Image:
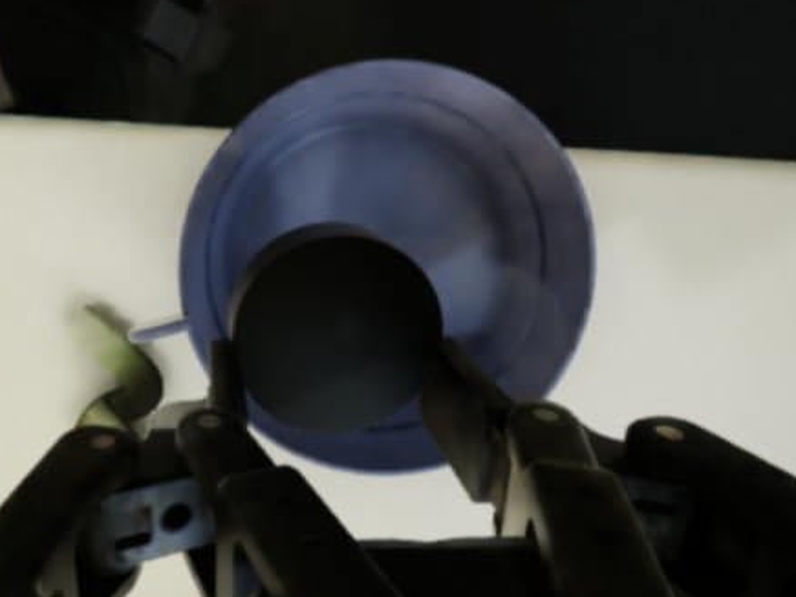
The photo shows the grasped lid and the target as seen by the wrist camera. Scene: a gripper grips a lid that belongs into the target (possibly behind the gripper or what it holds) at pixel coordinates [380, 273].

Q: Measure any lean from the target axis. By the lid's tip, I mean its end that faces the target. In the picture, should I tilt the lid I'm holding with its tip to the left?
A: No
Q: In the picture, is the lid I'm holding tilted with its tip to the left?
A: Yes
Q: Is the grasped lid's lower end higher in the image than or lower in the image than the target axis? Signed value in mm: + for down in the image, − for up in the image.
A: 10.4
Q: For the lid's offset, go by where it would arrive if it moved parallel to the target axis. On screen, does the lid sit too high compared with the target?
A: No
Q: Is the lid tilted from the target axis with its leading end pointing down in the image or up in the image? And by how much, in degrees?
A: 10.7° up
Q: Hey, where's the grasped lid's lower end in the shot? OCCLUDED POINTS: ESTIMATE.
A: (325, 317)
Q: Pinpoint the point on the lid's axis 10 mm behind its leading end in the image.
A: (334, 332)
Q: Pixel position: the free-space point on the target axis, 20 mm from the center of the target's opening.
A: (390, 282)
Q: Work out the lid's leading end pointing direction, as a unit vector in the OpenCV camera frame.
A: [-0.05, -0.28, 0.96]
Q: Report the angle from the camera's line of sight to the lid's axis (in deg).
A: 23.4
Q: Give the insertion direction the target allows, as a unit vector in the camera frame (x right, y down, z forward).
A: [0.12, -0.09, 0.99]
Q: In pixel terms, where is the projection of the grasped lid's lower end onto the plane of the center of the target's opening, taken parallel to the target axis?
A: (324, 312)
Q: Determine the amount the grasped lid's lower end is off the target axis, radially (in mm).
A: 17.5
